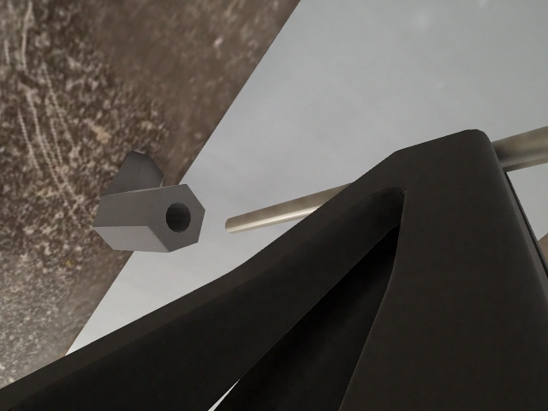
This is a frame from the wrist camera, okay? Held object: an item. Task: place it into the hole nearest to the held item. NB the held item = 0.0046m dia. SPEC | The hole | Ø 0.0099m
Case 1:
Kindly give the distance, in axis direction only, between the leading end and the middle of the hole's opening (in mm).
26.6 mm

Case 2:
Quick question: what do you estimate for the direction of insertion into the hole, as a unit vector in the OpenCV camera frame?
[-0.78, 0.04, 0.63]

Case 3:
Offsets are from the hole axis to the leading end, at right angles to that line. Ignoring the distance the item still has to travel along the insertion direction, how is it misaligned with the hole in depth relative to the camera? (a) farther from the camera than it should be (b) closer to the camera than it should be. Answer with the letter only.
b

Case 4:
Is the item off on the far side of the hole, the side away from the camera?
No

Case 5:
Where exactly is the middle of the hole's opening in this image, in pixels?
(178, 217)

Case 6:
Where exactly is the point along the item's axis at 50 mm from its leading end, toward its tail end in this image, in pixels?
(388, 185)

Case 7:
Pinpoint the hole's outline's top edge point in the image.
(178, 202)

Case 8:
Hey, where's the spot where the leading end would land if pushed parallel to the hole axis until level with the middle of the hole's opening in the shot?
(171, 227)

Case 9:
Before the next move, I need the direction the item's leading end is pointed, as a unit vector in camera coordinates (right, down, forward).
[-0.64, 0.18, 0.75]

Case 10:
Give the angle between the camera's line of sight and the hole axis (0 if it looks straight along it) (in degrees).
37°

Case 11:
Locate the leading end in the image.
(230, 226)

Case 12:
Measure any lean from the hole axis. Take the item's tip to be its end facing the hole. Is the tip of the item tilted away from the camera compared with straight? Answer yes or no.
yes

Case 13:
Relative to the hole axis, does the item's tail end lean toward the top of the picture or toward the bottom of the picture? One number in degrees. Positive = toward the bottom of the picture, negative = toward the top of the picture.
-8

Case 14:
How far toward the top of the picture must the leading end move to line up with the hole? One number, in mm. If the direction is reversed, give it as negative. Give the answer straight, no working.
3.1
